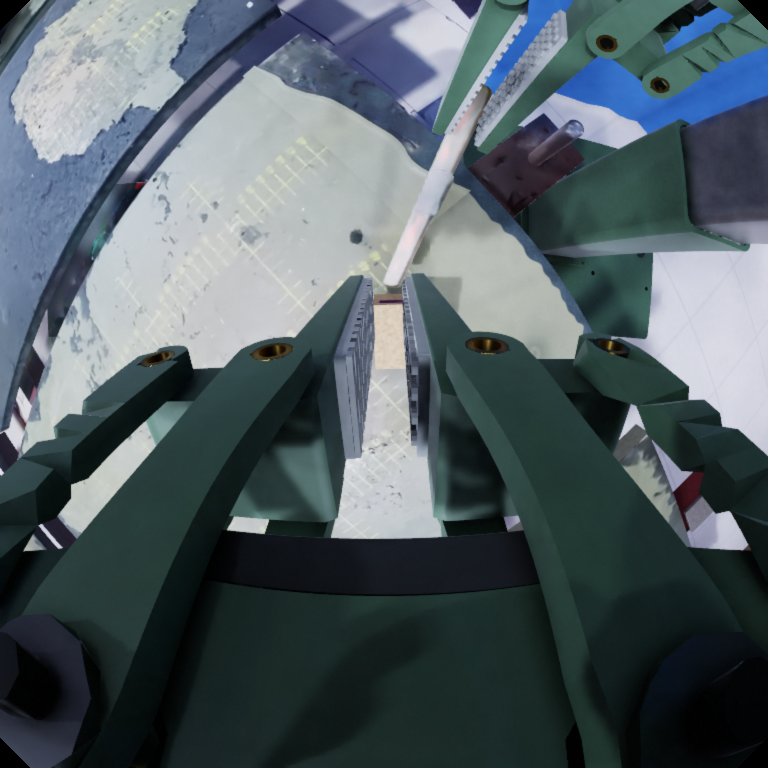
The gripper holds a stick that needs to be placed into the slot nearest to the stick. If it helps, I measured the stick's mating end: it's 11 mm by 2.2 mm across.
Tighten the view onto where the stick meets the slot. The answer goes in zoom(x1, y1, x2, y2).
zoom(350, 220, 450, 320)
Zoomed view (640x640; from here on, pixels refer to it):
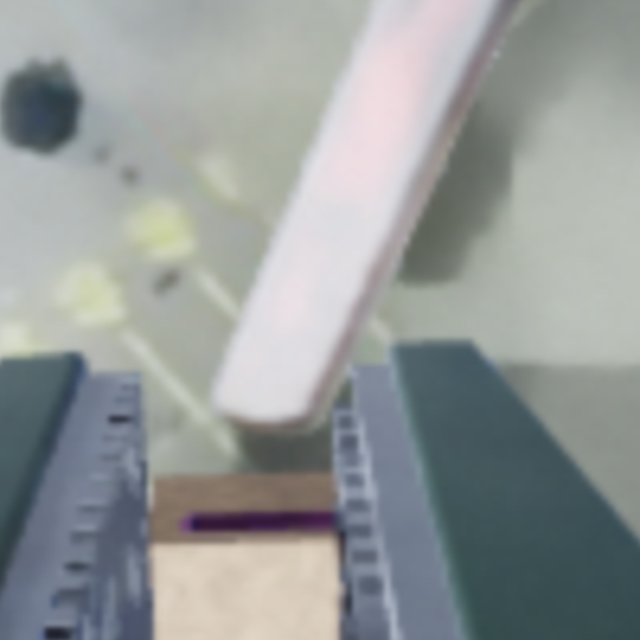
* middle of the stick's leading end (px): (258, 428)
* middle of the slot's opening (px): (264, 521)
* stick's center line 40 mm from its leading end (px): (409, 84)
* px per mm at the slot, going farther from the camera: 3.3
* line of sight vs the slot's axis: 72.1°
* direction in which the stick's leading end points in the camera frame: [-0.30, 0.53, 0.80]
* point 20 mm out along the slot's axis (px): (257, 315)
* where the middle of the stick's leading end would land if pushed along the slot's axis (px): (261, 521)

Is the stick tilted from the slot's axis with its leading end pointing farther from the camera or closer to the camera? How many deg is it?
farther, 25.6°

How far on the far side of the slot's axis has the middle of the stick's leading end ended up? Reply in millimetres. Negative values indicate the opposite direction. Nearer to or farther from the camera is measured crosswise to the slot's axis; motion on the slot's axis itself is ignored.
0

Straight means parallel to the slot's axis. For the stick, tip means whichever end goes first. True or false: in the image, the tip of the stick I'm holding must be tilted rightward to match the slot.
True

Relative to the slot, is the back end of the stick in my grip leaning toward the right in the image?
Yes
